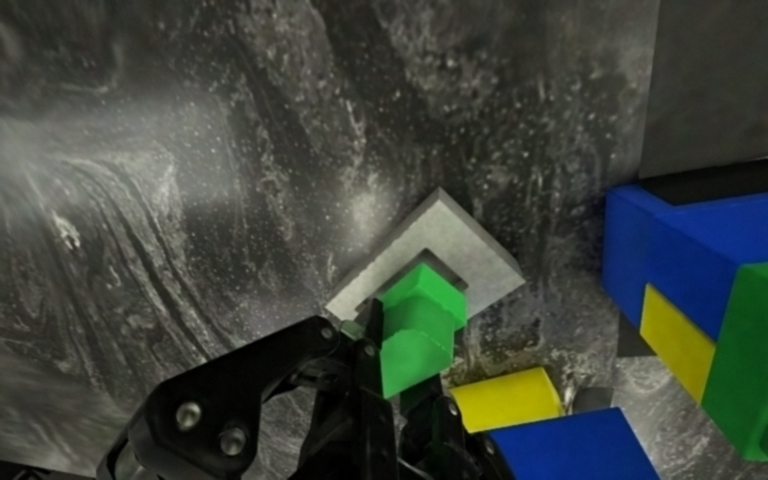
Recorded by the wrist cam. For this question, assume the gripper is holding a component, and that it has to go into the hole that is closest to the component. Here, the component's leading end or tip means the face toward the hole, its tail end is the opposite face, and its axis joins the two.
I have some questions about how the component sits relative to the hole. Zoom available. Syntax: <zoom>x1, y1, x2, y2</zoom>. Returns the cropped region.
<zoom>300, 210, 510, 420</zoom>
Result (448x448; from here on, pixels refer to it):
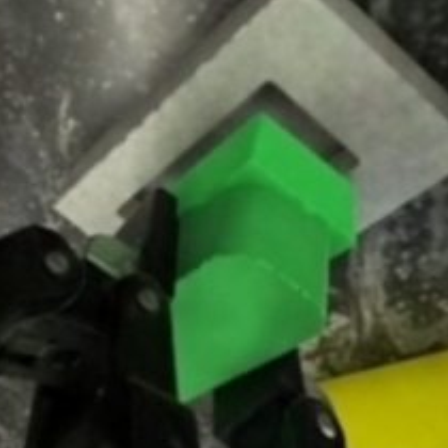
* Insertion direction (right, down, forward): [0.18, -0.44, 0.88]
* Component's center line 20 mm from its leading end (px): (211, 270)
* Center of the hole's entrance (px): (229, 188)
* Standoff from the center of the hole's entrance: 1.25 cm
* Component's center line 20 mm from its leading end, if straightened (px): (216, 266)
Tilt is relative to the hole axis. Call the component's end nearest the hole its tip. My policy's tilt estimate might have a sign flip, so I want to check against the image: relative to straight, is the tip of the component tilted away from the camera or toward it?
The tip is tilted toward the camera.
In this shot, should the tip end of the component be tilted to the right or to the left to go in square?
It should be tilted to the left.
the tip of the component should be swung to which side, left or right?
left
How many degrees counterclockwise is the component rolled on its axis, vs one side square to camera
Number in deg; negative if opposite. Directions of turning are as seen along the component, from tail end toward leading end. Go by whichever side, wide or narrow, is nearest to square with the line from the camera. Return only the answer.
-30
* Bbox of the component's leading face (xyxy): [115, 109, 357, 291]
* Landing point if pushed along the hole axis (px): (230, 182)
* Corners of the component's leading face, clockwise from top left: (115, 231), (260, 109), (357, 187), (198, 291)
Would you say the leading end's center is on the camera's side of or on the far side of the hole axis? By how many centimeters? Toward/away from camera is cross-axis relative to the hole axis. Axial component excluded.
0.22 cm to the camera's side
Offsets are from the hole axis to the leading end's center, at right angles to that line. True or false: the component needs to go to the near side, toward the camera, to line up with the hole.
False
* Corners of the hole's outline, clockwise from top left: (113, 211), (269, 78), (362, 162), (197, 278)
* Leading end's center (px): (225, 211)
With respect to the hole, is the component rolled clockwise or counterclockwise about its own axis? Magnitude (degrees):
2 degrees counterclockwise
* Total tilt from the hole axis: 6 degrees
